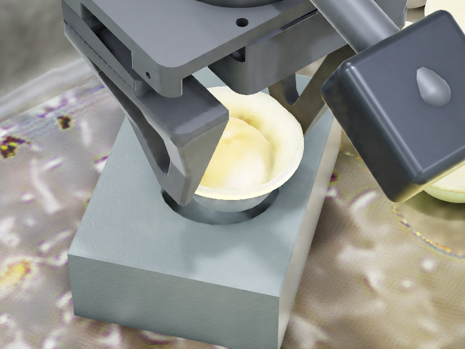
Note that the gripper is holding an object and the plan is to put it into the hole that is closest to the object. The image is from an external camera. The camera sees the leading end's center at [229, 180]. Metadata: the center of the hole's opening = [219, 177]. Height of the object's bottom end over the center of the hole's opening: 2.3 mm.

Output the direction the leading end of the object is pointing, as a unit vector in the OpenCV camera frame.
[-0.02, 0.66, 0.75]
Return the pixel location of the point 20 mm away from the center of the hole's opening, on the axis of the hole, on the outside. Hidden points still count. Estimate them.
[219, 140]
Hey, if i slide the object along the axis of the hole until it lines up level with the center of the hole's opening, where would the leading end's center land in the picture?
[229, 184]
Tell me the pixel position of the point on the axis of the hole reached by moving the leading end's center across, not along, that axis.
[219, 173]
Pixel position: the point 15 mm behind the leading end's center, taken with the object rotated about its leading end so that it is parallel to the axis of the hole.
[229, 152]
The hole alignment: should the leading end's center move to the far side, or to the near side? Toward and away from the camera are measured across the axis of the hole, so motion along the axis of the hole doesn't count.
Far side
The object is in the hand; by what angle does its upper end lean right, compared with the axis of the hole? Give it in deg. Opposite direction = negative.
1
